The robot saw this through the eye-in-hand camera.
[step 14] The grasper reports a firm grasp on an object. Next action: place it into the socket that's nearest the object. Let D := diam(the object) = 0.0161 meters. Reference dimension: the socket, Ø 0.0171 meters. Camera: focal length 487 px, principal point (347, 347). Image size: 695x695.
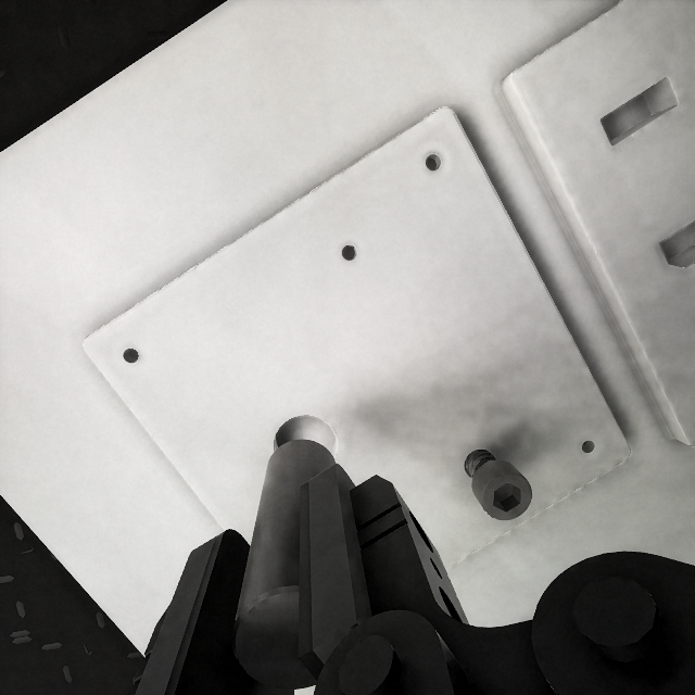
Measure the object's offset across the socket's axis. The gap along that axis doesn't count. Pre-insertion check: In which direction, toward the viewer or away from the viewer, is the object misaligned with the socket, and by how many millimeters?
Toward the viewer, 2.3 mm

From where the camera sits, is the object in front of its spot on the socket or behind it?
in front

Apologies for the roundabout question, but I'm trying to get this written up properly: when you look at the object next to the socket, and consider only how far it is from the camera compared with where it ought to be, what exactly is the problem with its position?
It's too close to the camera

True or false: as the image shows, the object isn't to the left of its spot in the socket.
False
